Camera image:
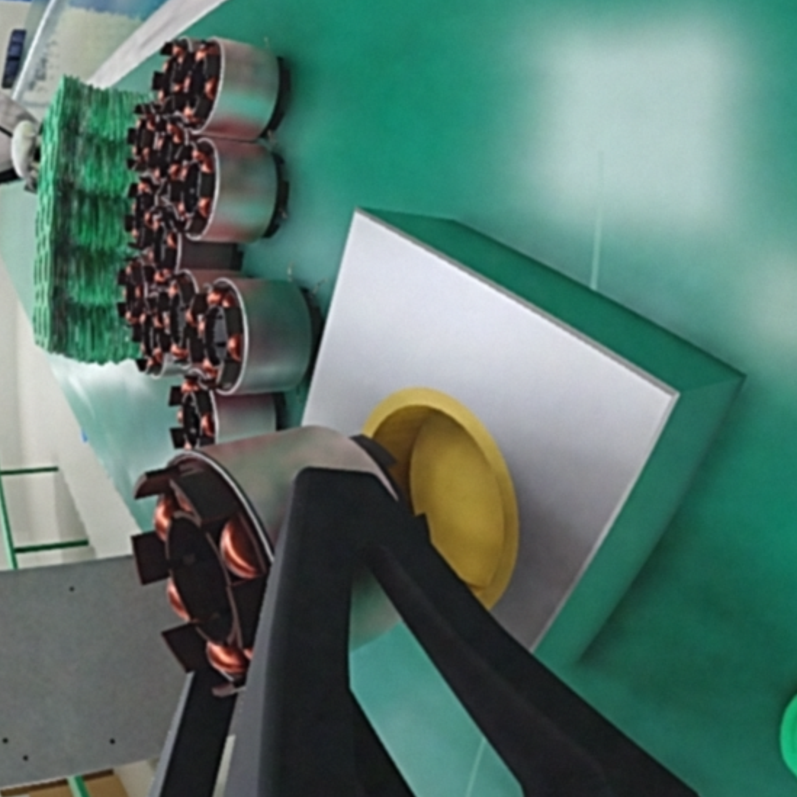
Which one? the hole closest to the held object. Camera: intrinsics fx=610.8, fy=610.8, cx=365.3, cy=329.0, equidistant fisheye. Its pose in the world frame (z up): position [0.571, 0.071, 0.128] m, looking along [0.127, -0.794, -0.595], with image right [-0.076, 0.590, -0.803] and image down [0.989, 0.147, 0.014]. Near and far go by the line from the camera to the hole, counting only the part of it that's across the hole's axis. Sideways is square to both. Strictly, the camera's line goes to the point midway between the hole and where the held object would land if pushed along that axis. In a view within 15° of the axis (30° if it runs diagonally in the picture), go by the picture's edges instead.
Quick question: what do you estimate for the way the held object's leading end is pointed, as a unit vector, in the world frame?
[-0.04, -0.12, -0.99]
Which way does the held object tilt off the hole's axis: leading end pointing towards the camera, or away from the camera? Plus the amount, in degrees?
Away, 5 degrees
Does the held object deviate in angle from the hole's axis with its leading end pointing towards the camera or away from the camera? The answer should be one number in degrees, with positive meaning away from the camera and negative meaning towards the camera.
5
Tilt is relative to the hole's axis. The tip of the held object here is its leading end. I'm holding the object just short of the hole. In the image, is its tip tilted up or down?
Up
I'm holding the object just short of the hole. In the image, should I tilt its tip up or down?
Down
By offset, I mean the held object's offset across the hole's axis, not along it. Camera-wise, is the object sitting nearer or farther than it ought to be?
nearer
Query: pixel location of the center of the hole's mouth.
[423, 508]
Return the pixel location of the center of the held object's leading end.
[356, 525]
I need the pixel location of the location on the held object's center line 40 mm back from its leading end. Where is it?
[182, 584]
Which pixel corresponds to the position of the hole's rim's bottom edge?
[450, 608]
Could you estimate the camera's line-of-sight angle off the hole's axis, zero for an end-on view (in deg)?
50 degrees
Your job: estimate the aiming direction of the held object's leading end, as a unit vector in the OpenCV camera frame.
[0.73, -0.07, 0.68]
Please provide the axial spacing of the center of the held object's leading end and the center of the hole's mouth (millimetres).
21.1 mm
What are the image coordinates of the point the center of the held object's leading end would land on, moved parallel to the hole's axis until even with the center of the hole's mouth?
[432, 506]
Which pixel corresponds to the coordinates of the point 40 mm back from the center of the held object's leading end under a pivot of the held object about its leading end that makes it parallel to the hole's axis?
[170, 564]
